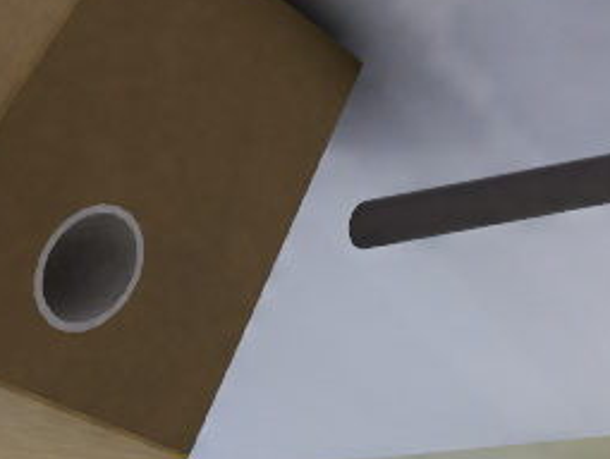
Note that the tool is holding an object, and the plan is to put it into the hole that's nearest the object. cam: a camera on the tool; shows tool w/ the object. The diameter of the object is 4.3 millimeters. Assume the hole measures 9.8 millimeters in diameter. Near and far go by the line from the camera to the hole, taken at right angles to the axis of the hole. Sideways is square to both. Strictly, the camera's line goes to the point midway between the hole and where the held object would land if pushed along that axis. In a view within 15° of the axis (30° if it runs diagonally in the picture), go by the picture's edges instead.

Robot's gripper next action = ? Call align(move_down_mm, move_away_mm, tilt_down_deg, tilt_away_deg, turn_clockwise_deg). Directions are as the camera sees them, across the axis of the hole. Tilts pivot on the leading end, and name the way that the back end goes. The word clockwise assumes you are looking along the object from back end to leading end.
align(-0.3, -1.6, 1, 0, 0)
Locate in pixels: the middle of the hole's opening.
(91, 266)
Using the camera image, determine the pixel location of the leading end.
(365, 224)
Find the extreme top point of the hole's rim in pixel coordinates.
(98, 212)
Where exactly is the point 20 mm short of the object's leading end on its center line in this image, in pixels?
(549, 189)
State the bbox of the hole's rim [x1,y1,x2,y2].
[42, 212, 137, 322]
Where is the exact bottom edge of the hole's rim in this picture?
(84, 322)
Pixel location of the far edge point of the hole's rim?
(137, 259)
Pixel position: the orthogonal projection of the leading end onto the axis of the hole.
(353, 223)
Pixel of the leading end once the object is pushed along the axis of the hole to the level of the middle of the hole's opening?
(106, 267)
